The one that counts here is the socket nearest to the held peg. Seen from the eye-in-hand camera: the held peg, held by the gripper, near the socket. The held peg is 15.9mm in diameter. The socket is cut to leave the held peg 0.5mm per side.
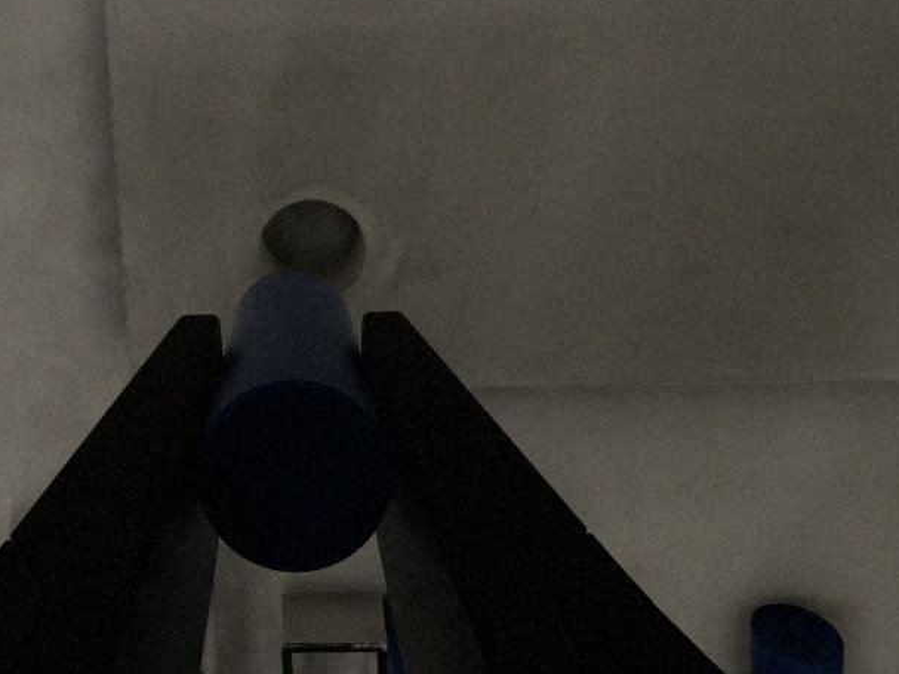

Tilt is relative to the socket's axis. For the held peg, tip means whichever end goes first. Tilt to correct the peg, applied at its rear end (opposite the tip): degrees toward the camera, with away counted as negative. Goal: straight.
-11°
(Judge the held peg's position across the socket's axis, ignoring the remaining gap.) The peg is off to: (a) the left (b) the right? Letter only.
a
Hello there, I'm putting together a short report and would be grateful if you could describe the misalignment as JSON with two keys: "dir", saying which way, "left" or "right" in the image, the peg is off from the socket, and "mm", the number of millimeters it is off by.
{"dir": "left", "mm": 3}
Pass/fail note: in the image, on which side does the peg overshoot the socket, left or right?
Left
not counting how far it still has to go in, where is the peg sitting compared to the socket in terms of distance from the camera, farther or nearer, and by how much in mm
farther, 2 mm
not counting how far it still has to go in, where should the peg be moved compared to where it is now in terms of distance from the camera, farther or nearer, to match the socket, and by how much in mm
nearer, 2 mm
